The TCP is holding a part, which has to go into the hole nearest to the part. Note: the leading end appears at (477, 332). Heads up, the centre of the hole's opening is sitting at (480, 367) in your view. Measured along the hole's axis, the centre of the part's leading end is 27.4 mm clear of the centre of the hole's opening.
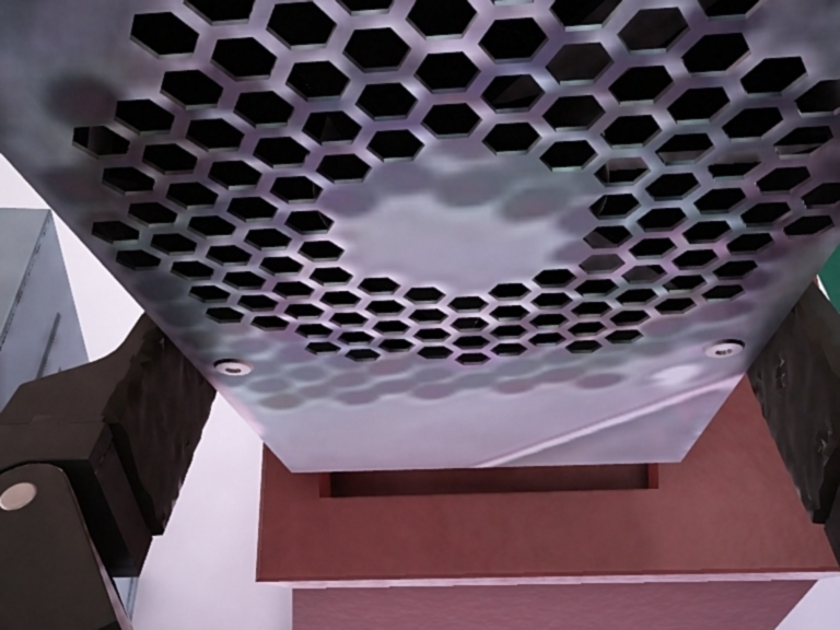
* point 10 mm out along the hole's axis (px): (479, 355)
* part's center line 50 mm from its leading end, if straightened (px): (467, 237)
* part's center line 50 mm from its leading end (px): (469, 217)
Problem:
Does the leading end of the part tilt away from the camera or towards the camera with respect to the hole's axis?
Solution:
towards
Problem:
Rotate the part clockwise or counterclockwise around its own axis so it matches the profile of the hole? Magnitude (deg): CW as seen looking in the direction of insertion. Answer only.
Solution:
0.0°
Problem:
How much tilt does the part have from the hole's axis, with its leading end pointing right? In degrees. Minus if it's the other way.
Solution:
-0.9
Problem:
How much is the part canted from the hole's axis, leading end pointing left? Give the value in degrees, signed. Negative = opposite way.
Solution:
+0.9
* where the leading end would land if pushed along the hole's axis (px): (481, 366)
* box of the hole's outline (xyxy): [316, 246, 661, 498]
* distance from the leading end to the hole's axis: 0.2 mm
